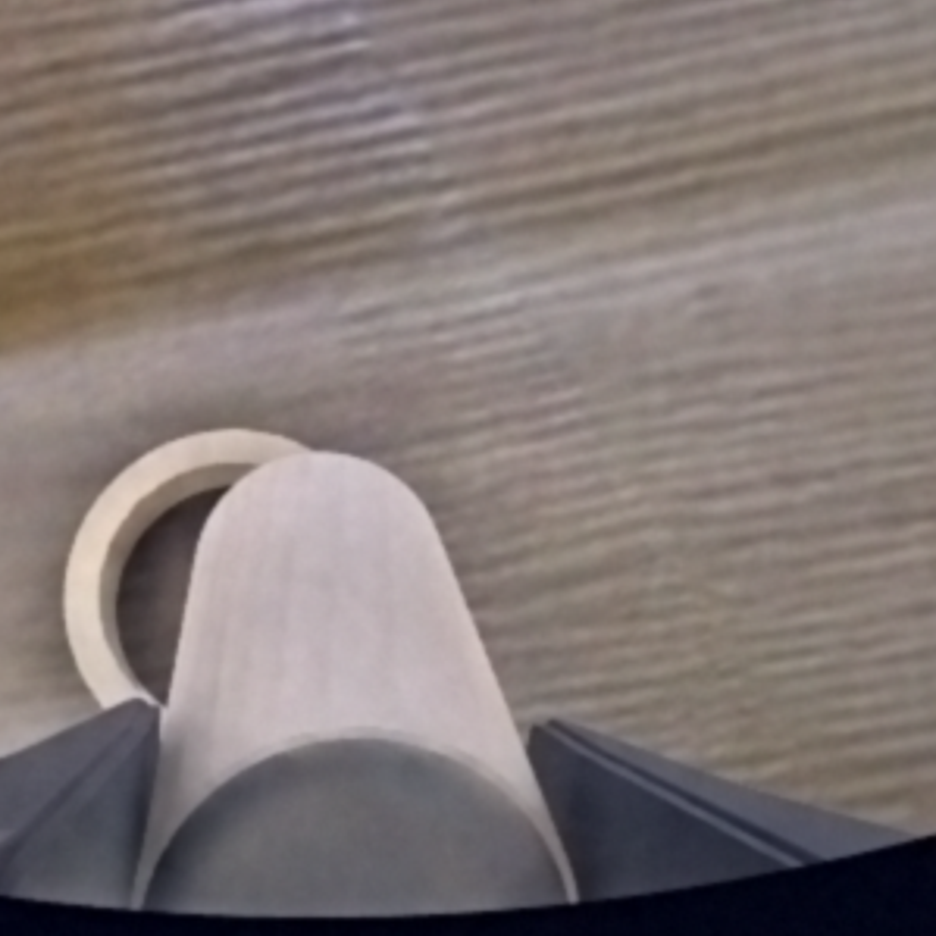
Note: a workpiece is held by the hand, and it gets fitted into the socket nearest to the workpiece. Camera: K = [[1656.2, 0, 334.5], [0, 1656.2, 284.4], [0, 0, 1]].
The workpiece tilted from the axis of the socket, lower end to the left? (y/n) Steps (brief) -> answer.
Lower end at x=319, y=575
50 mm back along its center line: x=332, y=725
If it were straight, that would be at x=306, y=499
The difference has a component of 26.0 px to the right
At about 10.94 px/mm, that's 26.0 / 10.94 = 2.4 mm
Its upper end leans asin(2.4 / 50) = 3° that way, so its lower end points to the left
Answer: Yes
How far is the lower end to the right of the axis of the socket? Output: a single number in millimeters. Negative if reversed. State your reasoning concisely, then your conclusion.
Lower end at x=319, y=575, socket at x=229, y=590
Gap along the axis ≈ 8.5 mm
Pushed straight in, it lands at x=321, y=585
Its miss has a component of 91.9 px to the right
Scale that way ≈ 7.95 px/mm
Offset = 91.9 / 7.95 = 11.6 mm
Answer: 11.6
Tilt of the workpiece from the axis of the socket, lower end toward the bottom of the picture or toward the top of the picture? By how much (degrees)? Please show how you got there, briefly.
Lower end at x=319, y=575
50 mm back along its center line: x=332, y=725
If it were straight, that would be at x=306, y=499
The difference has a component of 220.6 px toward the bottom of the picture
At about 11.07 px/mm, that's 220.6 / 11.07 = 19.9 mm
Its upper end leans asin(19.9 / 50) = 23° that way, so its lower end points toward the top of the picture
Answer: Up, 23 deg
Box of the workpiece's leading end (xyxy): [194, 452, 444, 696]
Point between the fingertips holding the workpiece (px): x=328, y=755
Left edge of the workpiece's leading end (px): x=193, y=577
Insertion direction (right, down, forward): [0.02, 0.31, 0.95]
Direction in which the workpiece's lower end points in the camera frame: [-0.03, -0.10, 0.99]
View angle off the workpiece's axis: 16 deg
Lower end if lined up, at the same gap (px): x=223, y=581
